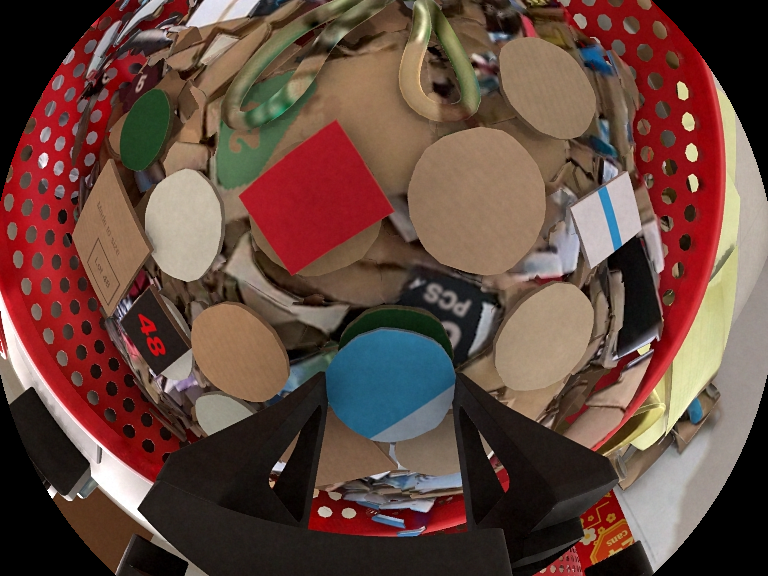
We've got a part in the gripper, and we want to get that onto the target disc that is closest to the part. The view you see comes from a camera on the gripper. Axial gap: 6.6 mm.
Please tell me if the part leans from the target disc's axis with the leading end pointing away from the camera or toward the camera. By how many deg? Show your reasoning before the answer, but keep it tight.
If it were straight, the part would be seen about 39° from end-on
It's seen about 26° from end-on
Its tail end leans 39 - 26 = 13° toward the camera, so its leading end points away from the camera
Answer: Away, 13°
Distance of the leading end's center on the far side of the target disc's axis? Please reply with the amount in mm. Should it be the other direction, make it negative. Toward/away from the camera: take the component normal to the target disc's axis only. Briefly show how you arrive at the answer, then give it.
Leading end at (390, 387), target disc at (395, 362)
Gap along the axis ≈ 6.6 mm
Pushed straight on, it lands at (390, 378)
Its miss has a component of 16.3 px away from the camera
Scale that way ≈ 1.8 px/mm
Offset = 16.3 / 1.8 = 9.1 mm
Answer: 9.1
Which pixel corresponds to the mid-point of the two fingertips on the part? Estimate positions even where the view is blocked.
(390, 384)
